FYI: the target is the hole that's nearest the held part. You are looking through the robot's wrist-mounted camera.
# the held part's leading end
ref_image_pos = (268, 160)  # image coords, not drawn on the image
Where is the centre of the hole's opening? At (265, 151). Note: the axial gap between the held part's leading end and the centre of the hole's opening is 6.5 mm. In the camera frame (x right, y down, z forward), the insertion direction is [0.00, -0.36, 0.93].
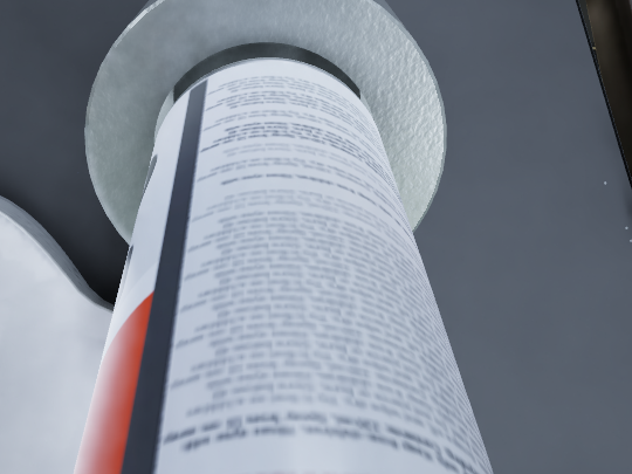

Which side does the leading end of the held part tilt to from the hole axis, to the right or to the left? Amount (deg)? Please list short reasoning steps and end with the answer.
Leading end at (268, 160)
50 mm back along its center line: (273, 302)
If it were straight, that would be at (266, 275)
The difference has a component of 7.9 px to the right
At about 5.83 px/mm, that's 7.9 / 5.83 = 1.4 mm
Its tail end leans asin(1.4 / 50) = 2° that way, so its leading end points to the left
Final answer: Left, 2°
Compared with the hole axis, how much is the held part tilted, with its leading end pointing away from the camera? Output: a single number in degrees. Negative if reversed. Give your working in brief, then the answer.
Leading end at (268, 160)
50 mm back along its center line: (273, 302)
If it were straight, that would be at (266, 275)
The difference has a component of 27.4 px further from the camera
At about 4.98 px/mm, that's 27.4 / 4.98 = 5.5 mm
Its tail end leans asin(5.5 / 50) = 6° that way, so its leading end points nearer to the camera
Final answer: -6
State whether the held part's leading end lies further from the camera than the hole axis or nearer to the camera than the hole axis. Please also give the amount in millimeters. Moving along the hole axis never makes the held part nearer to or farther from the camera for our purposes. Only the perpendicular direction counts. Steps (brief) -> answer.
Leading end at (268, 160), hole at (265, 151)
Gap along the axis ≈ 6.5 mm
Pushed straight in, it lands at (268, 149)
Its miss has a component of 1.9 px nearer to the camera
Scale that way ≈ 3.82 px/mm
Offset = 1.9 / 3.82 = 0.5 mm
Final answer: Nearer, 0.5 mm
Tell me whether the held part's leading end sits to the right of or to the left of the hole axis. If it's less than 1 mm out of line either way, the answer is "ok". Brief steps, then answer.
Leading end at (268, 160), hole at (265, 151)
Gap along the axis ≈ 6.5 mm
Pushed straight in, it lands at (268, 149)
Its miss has a component of 2.6 px to the right
Scale that way ≈ 4.13 px/mm
Offset = 2.6 / 4.13 = 0.6 mm
Final answer: ok
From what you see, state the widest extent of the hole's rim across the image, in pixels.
223 px
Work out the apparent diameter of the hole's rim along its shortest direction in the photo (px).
205 px
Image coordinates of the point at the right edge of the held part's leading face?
(378, 160)
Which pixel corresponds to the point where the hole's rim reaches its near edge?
(267, 42)
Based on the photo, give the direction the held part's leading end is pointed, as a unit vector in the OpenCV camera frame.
[-0.02, -0.47, 0.88]
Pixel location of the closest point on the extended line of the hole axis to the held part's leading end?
(265, 161)
